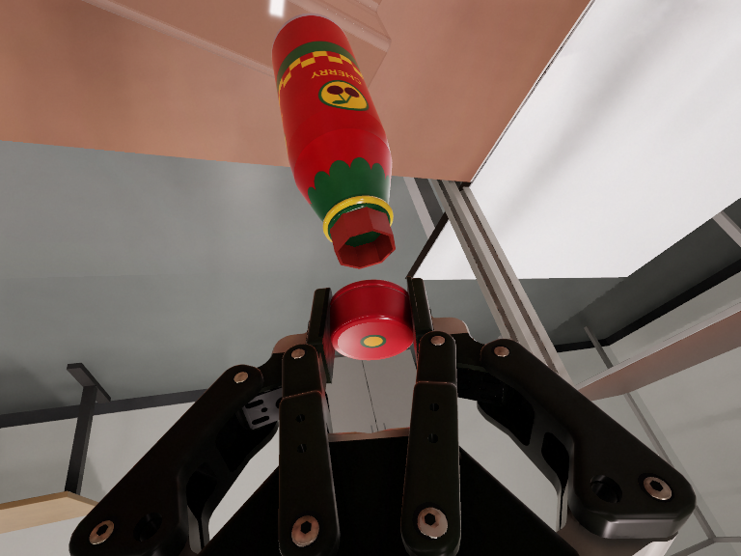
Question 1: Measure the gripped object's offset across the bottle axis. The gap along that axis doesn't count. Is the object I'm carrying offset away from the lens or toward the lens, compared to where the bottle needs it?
It's offset away from the lens.

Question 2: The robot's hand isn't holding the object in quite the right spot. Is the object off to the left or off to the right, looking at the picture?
It's off to the left.

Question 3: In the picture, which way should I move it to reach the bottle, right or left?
right

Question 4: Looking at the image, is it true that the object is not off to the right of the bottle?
Yes

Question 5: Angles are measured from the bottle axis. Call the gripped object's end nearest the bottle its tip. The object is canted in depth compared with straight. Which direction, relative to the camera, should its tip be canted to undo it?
Toward the camera

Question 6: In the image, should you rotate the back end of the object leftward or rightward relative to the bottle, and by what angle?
Rightward, 8°

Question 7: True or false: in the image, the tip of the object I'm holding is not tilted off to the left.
True

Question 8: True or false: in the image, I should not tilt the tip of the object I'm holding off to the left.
False
